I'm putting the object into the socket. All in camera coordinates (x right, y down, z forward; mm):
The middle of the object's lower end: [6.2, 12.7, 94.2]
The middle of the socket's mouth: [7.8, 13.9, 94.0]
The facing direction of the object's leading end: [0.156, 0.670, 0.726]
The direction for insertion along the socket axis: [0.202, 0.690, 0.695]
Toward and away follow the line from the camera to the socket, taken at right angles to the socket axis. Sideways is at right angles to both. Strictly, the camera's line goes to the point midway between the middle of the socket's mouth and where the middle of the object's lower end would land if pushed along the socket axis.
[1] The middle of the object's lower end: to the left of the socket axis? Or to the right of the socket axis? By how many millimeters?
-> 1 mm left
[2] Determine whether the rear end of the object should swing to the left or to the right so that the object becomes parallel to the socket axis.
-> left
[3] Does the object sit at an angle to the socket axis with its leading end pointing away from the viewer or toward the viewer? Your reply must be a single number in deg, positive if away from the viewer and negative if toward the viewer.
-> 2.4
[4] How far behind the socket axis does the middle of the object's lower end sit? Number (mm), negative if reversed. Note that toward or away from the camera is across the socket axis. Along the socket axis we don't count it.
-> 1
